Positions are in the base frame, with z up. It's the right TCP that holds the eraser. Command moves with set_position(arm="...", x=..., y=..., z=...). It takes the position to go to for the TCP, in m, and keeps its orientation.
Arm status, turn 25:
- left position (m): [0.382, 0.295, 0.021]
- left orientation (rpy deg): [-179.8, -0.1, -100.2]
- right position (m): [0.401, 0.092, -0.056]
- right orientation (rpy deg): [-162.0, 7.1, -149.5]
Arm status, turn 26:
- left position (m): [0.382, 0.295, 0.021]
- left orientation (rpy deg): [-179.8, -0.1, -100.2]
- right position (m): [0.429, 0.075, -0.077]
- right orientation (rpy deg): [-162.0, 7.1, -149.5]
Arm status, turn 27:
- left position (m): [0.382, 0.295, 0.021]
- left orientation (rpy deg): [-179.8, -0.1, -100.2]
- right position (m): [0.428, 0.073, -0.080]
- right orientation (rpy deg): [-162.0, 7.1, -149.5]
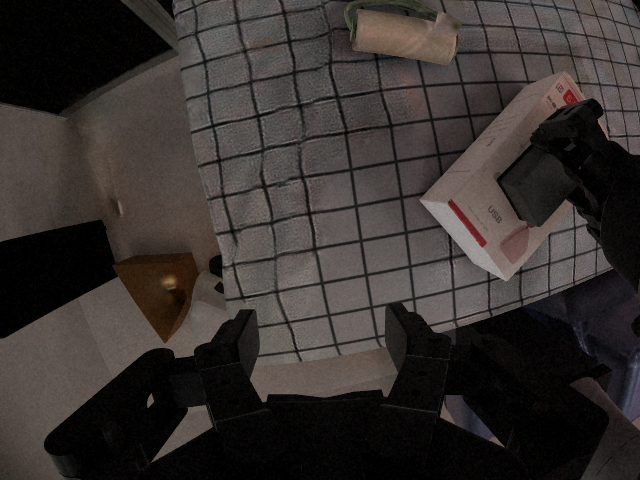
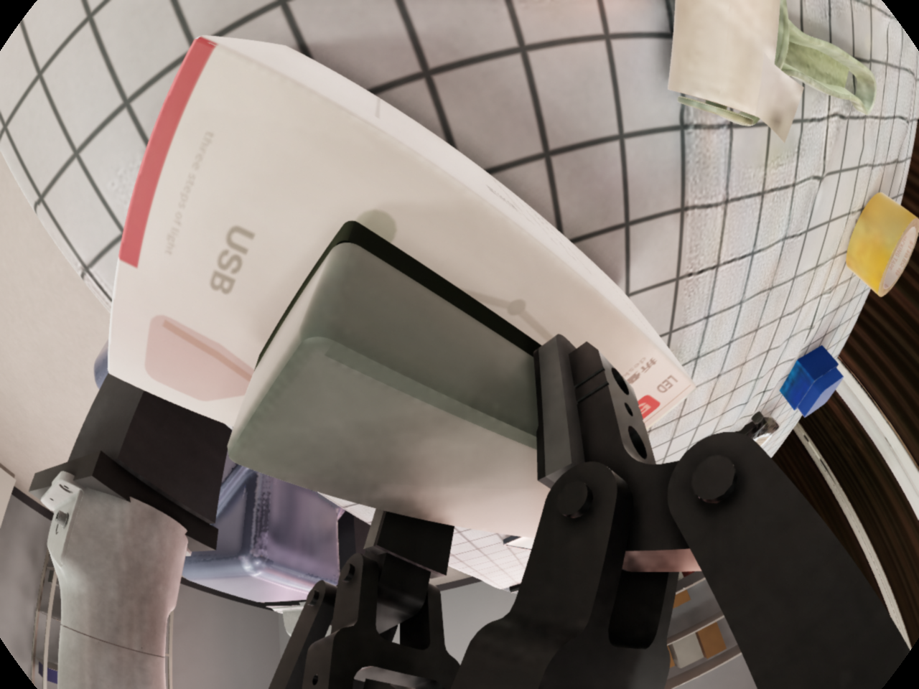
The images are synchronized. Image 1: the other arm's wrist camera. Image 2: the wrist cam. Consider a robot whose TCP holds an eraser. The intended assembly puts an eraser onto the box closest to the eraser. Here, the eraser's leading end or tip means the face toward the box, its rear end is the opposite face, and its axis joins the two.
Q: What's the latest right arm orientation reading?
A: [-162.0, 7.1, -149.5]

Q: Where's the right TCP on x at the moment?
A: 0.428 m
